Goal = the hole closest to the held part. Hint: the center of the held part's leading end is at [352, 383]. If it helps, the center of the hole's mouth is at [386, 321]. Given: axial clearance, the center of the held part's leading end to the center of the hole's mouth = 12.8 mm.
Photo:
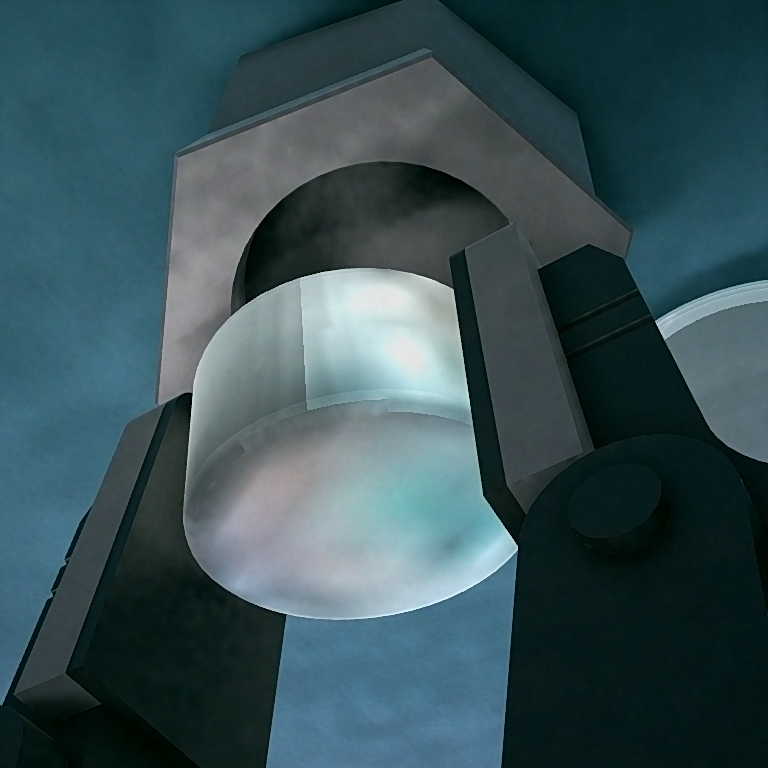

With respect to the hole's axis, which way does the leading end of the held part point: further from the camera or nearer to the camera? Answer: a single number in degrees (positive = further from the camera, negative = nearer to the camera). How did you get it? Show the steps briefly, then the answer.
Leading end at [352, 383]
10 mm back along its center line: [361, 458]
If it were straight, that would be at [349, 422]
The difference has a component of 39.4 px further from the camera
At about 9.7 px/mm, that's 39.4 / 9.7 = 4.1 mm
Its rear end leans asin(4.1 / 10) = 24° that way, so its leading end points nearer to the camera
Answer: -24
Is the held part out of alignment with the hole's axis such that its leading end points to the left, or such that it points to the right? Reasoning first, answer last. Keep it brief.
Leading end at [352, 383]
10 mm back along its center line: [361, 458]
If it were straight, that would be at [349, 422]
The difference has a component of 13.7 px to the right
At about 10.66 px/mm, that's 13.7 / 10.66 = 1.3 mm
Its rear end leans asin(1.3 / 10) = 7° that way, so its leading end points to the left
Answer: left
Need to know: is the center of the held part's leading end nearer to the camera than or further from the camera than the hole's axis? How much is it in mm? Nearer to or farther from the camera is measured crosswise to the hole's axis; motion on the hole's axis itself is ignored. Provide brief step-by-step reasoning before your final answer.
Leading end at [352, 383], hole at [386, 321]
Gap along the axis ≈ 12.8 mm
Pushed straight in, it lands at [355, 343]
Its miss has a component of 23.6 px further from the camera
Scale that way ≈ 8.26 px/mm
Offset = 23.6 / 8.26 = 2.9 mm
Answer: further, 2.9 mm
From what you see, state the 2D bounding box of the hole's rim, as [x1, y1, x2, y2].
[231, 161, 541, 462]
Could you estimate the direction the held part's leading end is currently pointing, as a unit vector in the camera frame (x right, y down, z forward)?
[-0.12, -0.71, 0.70]
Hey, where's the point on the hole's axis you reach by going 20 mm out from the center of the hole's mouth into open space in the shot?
[387, 384]
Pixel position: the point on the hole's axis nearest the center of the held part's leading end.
[387, 358]
